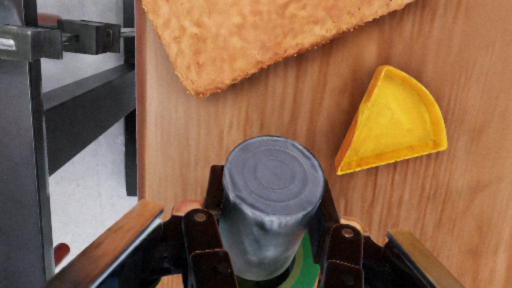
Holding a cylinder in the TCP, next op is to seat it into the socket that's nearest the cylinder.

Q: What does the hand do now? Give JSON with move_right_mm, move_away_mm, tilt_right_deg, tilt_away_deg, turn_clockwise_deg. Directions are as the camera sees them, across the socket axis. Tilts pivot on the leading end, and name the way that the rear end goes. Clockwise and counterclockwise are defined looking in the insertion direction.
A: {"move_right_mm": -0.2, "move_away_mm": -2.7, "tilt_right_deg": 0, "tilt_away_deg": -2, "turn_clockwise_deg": 0}
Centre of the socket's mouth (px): (252, 249)
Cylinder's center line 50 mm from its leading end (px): (270, 188)
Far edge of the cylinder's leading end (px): (265, 208)
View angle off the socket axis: 25°
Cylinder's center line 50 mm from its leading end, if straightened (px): (270, 191)
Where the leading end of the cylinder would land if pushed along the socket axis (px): (254, 244)
